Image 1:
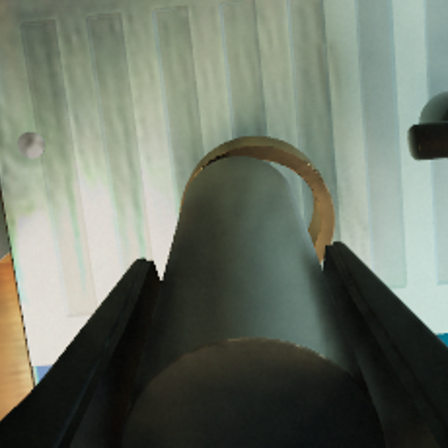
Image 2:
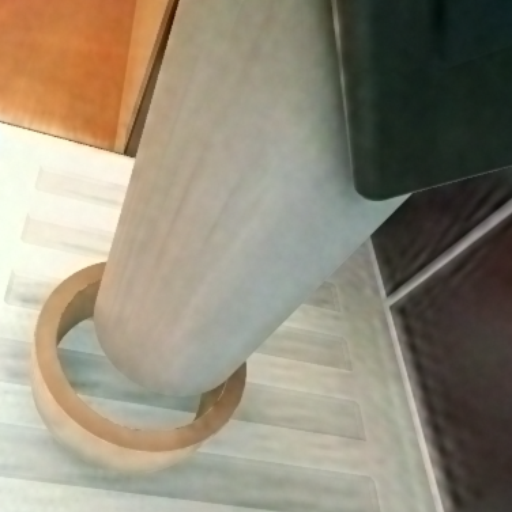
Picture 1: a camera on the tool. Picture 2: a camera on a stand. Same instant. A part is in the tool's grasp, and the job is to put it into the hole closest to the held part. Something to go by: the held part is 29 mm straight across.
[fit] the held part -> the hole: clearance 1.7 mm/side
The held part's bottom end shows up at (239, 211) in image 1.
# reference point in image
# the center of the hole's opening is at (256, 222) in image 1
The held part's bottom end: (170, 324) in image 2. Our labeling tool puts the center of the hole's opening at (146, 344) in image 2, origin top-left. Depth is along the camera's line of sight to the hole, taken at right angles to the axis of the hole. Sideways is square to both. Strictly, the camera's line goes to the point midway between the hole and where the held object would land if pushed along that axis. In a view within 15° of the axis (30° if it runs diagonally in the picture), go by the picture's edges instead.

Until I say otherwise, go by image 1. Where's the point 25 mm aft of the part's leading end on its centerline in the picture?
(241, 247)

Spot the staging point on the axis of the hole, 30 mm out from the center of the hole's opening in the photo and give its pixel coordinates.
(261, 267)

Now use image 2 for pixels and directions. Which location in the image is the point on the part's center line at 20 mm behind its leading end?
(209, 257)

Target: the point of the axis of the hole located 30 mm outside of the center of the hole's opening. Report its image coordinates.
(206, 233)

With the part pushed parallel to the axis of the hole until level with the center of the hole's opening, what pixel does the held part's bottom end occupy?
(167, 329)

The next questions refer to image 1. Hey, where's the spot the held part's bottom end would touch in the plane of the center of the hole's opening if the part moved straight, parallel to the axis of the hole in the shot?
(239, 209)

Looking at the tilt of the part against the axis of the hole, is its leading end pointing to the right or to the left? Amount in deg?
left, 1°

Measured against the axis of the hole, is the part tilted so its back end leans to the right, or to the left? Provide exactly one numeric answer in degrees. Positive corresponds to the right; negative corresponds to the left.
1

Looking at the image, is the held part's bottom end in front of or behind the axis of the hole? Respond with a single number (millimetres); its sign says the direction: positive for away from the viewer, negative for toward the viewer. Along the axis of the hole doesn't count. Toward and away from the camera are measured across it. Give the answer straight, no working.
-4

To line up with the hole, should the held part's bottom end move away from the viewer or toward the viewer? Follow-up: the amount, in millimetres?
away, 4 mm

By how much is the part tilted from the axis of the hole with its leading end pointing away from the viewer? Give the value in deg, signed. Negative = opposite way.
-1
